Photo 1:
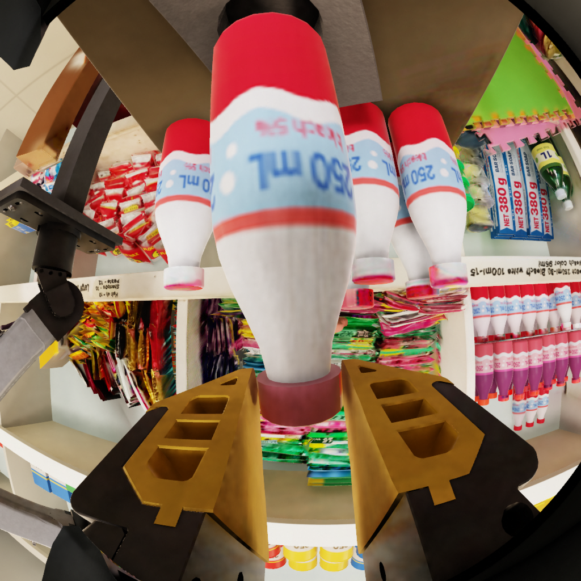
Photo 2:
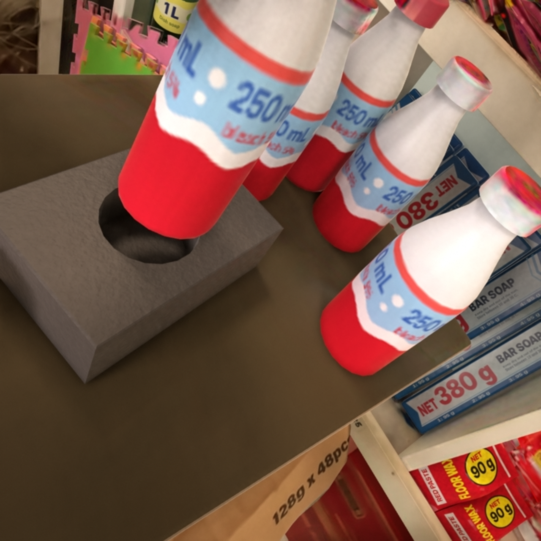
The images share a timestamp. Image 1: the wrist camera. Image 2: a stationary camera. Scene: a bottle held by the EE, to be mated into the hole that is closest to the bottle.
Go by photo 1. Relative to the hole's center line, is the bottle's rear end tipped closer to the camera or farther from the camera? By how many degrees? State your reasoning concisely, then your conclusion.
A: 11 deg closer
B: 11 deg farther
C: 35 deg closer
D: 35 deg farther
If it were straight, the bottle would be seen about 30° from end-on
It's seen about 41° from end-on
Its rear end leans 41 - 30 = 11° farther from the camera, so its leading end points closer to the camera
Answer: B
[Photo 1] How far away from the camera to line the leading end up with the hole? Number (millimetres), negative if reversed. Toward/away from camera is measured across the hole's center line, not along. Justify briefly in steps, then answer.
Photo 1: leading end at (269, 50), hole at (270, 31)
Photo 2: leading end at (166, 203), hole at (152, 221)
Let g be the gap along the axis, d the offset away from photo 1's camera, and s the offset to the right in photo 1
s ≈ 0.0 mm
In photo 1 it looks 9.1 mm out along the axis: 0.45 g + 0.9 d = 9.1
In photo 2 it looks 9.4 mm out along the axis: 0.64 g + 0.35 d + 0.69 s = 9.4
Solving: g = 12.6 mm, d = 3.8 mm
Answer: -3.8
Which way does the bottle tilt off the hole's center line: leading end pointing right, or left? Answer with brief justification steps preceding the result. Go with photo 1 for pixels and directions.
Leading end at (269, 50)
50 mm back along its center line: (277, 144)
If it were straight, that would be at (263, 128)
The difference has a component of 15.6 px right
At about 3.07 px/mm, that's 15.6 / 3.07 = 5.1 mm
Its rear end leans asin(5.1 / 50) = 6° that way, so its leading end points left
Answer: left
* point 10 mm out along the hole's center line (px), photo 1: (269, 40)
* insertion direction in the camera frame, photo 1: [-0.01, -0.98, 0.20]
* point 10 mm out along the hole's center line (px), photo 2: (156, 207)
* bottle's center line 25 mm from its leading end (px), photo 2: (189, 161)
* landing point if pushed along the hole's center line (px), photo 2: (160, 220)
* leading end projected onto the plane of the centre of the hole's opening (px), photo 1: (270, 37)
